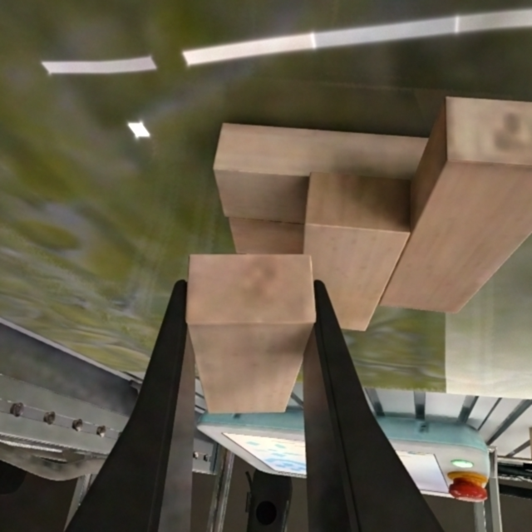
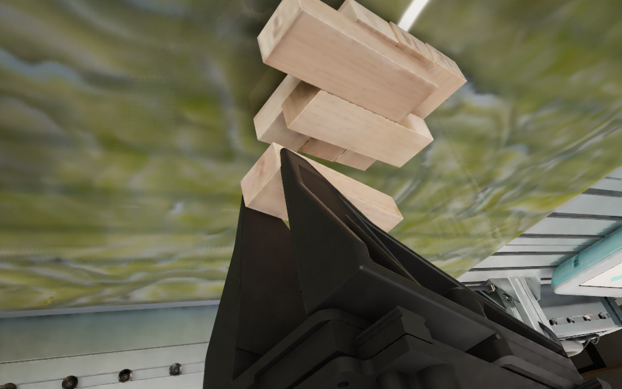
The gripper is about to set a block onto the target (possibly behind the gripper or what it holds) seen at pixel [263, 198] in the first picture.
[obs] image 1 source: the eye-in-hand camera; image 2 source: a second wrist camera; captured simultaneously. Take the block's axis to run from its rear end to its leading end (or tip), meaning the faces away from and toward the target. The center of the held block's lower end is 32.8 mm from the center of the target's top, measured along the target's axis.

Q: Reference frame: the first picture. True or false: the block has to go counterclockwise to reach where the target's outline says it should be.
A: True.
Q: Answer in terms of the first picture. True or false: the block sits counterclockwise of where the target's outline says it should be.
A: False.
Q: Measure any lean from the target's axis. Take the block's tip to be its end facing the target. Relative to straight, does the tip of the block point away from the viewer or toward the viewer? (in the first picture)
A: away
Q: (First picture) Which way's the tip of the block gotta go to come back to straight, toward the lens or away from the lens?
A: Toward
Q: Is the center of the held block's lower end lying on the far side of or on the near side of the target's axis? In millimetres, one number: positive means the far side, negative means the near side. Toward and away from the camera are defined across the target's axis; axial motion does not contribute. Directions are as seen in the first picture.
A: 9.9
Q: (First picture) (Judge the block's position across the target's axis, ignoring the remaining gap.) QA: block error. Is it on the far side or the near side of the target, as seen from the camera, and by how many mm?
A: Far side, 9.9 mm
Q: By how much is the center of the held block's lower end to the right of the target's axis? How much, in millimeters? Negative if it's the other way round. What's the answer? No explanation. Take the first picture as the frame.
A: 1.0
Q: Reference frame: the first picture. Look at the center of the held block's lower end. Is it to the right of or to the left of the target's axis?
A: Right
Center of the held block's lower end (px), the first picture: (247, 324)
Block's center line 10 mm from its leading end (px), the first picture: (248, 361)
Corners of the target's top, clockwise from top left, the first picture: (211, 167), (311, 176), (307, 225), (222, 217)
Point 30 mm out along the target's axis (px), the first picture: (247, 301)
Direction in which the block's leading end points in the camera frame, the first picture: [-0.03, -0.88, 0.48]
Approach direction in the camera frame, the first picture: [0.13, -0.90, 0.41]
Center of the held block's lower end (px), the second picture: (322, 190)
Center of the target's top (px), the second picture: (291, 131)
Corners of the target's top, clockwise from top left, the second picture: (285, 105), (326, 121), (296, 153), (256, 140)
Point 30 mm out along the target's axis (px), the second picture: (304, 180)
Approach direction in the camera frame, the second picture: [-0.22, -0.81, 0.54]
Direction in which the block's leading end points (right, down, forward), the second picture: [-0.26, -0.70, 0.66]
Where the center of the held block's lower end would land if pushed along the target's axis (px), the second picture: (307, 137)
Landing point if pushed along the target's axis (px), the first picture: (263, 216)
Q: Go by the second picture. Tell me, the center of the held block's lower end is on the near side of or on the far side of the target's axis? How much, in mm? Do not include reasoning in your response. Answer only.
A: Far side, 7.4 mm
